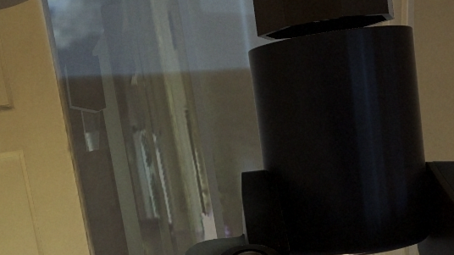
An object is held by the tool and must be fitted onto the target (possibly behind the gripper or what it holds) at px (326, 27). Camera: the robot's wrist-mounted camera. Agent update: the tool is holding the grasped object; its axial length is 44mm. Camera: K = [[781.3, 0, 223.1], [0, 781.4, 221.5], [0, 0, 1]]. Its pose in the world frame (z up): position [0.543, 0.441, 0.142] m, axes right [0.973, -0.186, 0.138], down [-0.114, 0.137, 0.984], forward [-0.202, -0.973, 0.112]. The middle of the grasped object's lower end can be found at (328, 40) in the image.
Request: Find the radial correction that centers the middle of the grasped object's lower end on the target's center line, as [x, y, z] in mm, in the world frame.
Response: [-0.1, 2.0, 0.0]

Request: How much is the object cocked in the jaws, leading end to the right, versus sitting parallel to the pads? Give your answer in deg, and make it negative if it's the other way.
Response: -5

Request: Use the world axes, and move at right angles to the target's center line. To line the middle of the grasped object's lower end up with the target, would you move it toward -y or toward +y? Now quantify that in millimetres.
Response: +y, 2.0 mm

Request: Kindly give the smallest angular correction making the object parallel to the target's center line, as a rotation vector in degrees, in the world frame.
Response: [0, 0, 0]

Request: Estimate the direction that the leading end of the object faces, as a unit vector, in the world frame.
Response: [0.01, 0.00, -1.00]

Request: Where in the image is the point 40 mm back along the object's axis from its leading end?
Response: (350, 226)

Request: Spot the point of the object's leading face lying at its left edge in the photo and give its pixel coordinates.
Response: (248, 52)

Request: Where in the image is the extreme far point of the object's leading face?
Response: (329, 47)

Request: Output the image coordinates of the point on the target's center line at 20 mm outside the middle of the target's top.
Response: (338, 123)

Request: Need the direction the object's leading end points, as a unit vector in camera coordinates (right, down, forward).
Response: [-0.13, -0.99, -0.11]

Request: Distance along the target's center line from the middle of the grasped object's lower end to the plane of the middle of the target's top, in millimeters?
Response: 2.5 mm

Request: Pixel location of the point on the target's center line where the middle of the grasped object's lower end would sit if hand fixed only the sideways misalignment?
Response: (327, 39)

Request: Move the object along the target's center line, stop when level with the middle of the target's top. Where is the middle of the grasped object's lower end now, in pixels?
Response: (327, 28)
